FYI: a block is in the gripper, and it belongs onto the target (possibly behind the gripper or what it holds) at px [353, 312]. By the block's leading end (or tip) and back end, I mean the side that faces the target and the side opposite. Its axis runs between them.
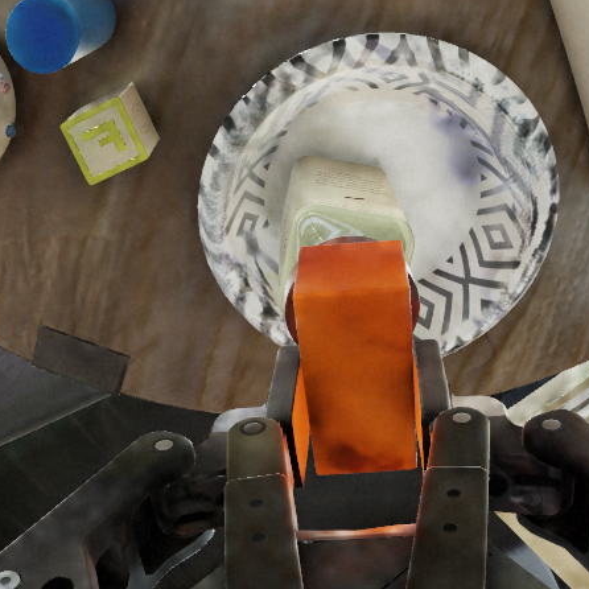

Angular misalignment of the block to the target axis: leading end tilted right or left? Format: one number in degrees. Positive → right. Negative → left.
5.2
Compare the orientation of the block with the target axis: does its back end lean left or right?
left
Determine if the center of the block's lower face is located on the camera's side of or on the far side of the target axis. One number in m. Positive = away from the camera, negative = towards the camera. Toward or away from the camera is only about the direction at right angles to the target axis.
-0.003
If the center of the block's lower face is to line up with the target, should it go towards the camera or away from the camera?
away
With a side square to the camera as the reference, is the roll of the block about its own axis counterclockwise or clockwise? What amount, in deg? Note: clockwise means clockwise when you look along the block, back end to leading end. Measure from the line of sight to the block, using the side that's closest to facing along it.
2.6° counterclockwise
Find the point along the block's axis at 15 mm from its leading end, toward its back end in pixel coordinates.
[358, 361]
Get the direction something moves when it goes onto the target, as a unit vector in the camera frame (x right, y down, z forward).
[-0.10, -0.29, 0.95]
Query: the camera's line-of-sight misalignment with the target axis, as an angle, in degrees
29.3
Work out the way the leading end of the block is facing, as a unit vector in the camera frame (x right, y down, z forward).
[-0.01, -0.31, 0.95]
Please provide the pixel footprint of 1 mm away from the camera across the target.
2.7
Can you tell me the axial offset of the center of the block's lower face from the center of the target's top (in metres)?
0.018
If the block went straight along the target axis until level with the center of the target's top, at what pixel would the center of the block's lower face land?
[351, 303]
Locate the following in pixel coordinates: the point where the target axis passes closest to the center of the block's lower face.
[359, 342]
